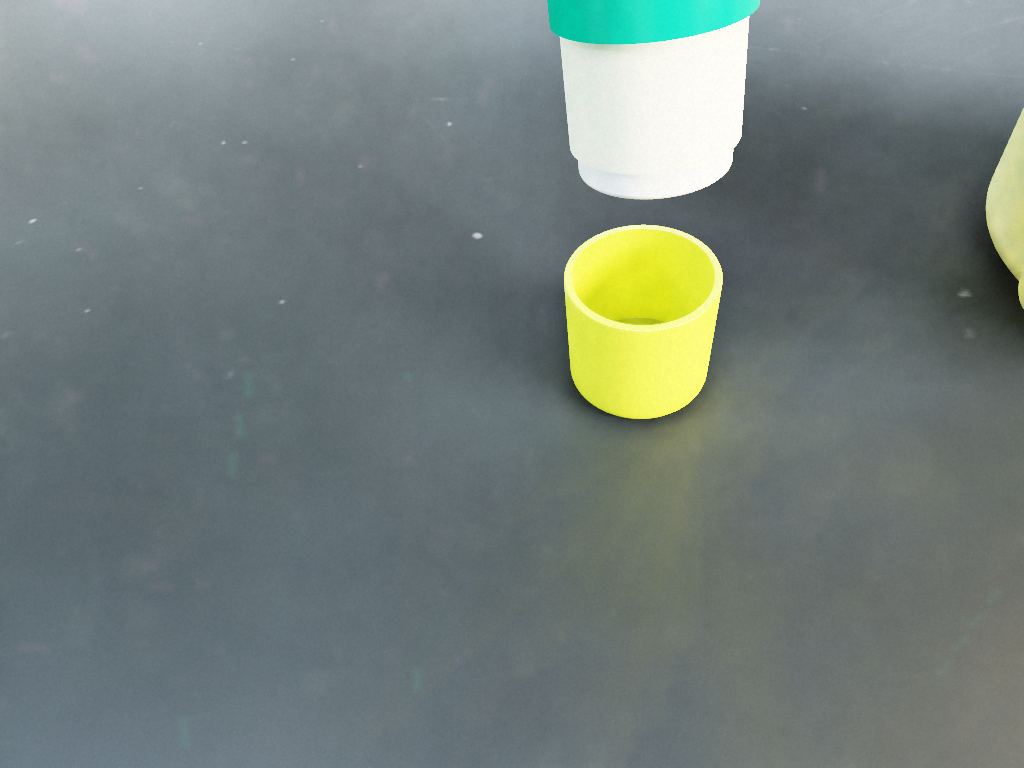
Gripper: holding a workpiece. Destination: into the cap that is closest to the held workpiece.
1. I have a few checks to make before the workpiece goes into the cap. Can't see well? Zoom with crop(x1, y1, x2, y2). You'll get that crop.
crop(370, 0, 910, 540)
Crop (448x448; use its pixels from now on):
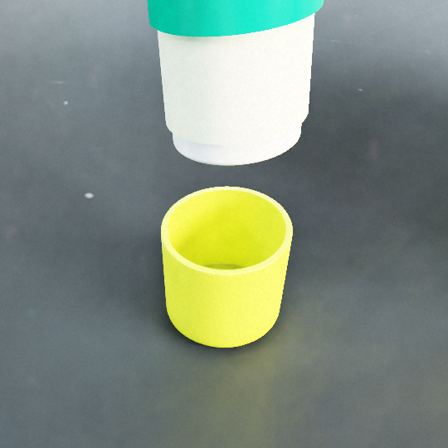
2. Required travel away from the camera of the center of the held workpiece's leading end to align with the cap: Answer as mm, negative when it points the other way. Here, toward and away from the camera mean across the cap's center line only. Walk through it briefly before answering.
Leading end at [235, 137], cap at [225, 227]
Gap along the axis ≈ 26.3 mm
Pushed straight in, it lands at [230, 235]
Its miss has a component of 7.8 px closer to the camera
Scale that way ≈ 2.92 px/mm
Offset = 7.8 / 2.92 = 2.7 mm
Answer: 2.7
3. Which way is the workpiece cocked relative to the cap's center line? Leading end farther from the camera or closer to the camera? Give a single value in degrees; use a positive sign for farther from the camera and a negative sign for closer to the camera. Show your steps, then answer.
If it were straight, the workpiece would be seen about 56° from end-on
It's seen about 65° from end-on
Its upper end leans 65 - 56 = 9° farther from the camera, so its leading end points closer to the camera
Answer: -9
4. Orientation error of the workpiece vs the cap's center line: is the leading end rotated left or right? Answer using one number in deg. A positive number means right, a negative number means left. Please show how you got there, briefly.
Leading end at [235, 137]
20 mm back along its center line: [234, 31]
If it were straight, that would be at [241, 38]
The difference has a component of 7.6 px left
At about 5.8 px/mm, that's 7.6 / 5.8 = 1.3 mm
Its upper end leans asin(1.3 / 20) = 4° that way, so its leading end points right
Answer: 4
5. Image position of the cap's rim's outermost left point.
[167, 225]
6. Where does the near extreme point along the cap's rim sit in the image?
[223, 270]
